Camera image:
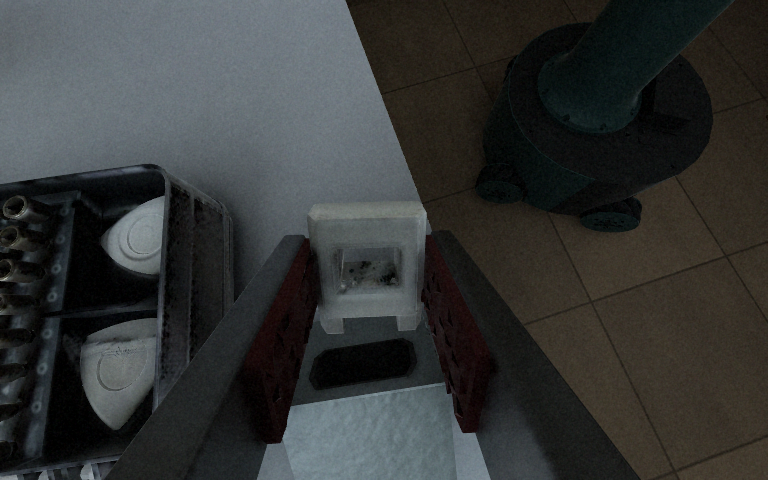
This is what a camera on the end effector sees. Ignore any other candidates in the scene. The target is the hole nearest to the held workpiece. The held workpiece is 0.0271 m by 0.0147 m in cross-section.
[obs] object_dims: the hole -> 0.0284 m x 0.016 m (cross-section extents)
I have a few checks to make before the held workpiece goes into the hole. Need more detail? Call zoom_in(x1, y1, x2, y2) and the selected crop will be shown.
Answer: zoom_in(280, 150, 550, 420)
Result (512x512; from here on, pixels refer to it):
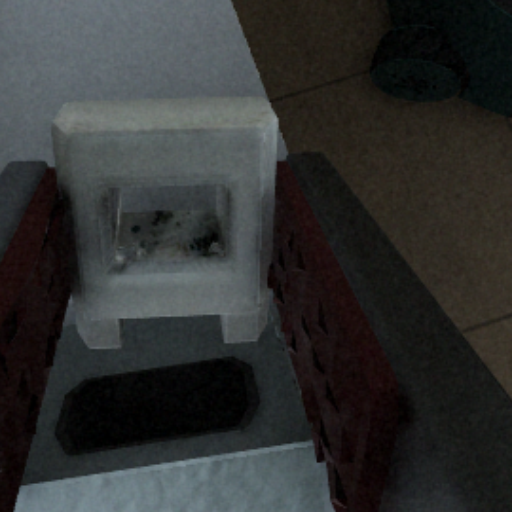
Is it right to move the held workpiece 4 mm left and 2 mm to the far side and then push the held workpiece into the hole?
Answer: Not yet. Tilt the held workpiece's back end 6° left and 9° to the far side, pivoting on its leading end. Then make that move, and guide it straight in.
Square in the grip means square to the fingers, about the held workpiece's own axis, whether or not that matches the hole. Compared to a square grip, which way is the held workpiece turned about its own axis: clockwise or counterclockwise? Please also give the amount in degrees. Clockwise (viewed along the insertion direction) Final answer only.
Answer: 0°
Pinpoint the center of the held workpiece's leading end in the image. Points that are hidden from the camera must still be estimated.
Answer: (173, 327)
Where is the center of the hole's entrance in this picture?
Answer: (158, 401)
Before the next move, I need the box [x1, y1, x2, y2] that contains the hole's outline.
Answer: [64, 361, 251, 449]
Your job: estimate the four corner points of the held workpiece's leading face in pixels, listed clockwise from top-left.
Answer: (88, 307), (256, 300), (268, 348), (77, 357)
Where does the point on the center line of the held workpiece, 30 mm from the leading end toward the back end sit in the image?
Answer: (165, 133)
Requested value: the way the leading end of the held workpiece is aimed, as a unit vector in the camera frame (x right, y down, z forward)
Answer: [0.02, 0.92, 0.39]
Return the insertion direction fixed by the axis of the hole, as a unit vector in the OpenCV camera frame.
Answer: [0.14, 0.96, 0.26]
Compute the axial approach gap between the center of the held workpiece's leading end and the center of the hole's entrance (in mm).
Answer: 13 mm
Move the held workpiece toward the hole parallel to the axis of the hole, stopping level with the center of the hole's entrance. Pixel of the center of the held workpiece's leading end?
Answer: (186, 403)
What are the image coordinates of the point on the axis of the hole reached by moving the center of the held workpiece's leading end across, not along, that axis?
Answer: (144, 325)
